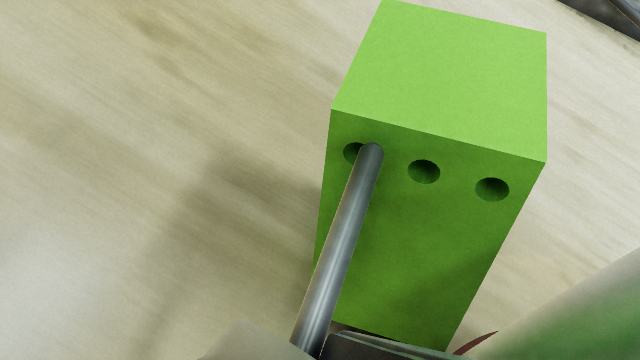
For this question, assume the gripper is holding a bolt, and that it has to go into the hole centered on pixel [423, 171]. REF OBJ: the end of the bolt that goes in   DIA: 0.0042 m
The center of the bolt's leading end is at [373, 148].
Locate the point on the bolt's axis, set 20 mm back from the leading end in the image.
[340, 243]

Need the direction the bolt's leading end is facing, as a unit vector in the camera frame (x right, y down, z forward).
[0.30, -0.71, 0.64]

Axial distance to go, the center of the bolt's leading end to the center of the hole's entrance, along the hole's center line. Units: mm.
1.1 mm

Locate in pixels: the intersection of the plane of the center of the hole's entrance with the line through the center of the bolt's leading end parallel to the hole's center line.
[374, 144]

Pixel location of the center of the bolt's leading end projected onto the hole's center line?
[422, 176]

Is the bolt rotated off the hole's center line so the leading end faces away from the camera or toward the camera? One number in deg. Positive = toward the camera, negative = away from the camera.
4

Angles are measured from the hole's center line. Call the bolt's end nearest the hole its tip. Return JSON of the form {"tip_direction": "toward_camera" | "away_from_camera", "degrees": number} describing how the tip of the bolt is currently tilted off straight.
{"tip_direction": "toward_camera", "degrees": 4}

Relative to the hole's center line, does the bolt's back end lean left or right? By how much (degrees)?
0°

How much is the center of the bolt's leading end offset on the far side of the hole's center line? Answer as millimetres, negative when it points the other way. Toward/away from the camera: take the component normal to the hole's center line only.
-3.0

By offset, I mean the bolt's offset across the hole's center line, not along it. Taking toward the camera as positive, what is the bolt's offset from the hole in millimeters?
3.0 mm
